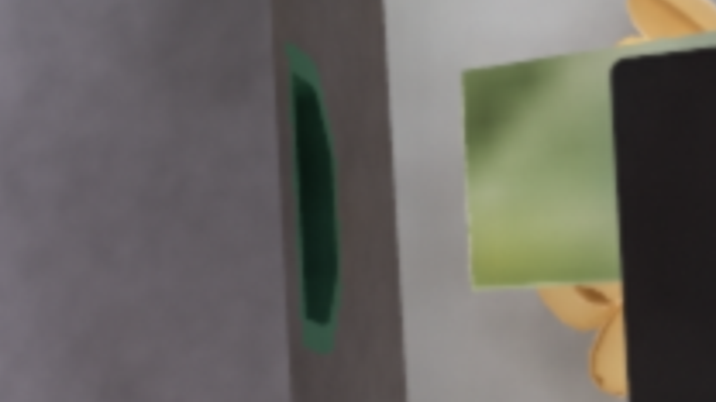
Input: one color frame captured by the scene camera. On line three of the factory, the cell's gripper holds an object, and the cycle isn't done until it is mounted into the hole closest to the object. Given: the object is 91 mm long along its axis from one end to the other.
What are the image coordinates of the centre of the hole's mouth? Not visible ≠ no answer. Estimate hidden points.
(317, 204)

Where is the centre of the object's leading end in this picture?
(462, 184)

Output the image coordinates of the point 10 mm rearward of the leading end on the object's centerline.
(593, 172)

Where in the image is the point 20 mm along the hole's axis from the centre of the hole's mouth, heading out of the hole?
(561, 167)

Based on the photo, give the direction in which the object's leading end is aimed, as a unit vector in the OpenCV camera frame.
[-0.94, 0.06, 0.35]

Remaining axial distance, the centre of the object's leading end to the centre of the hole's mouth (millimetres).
12 mm

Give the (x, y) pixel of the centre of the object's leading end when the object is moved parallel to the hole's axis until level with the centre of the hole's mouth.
(317, 205)

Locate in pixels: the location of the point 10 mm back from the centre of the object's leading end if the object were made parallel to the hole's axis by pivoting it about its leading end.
(590, 165)

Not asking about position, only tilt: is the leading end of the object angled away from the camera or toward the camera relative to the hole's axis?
Toward

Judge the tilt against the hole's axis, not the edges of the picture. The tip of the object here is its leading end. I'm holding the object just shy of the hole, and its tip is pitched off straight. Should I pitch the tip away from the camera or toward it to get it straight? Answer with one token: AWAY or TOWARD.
AWAY
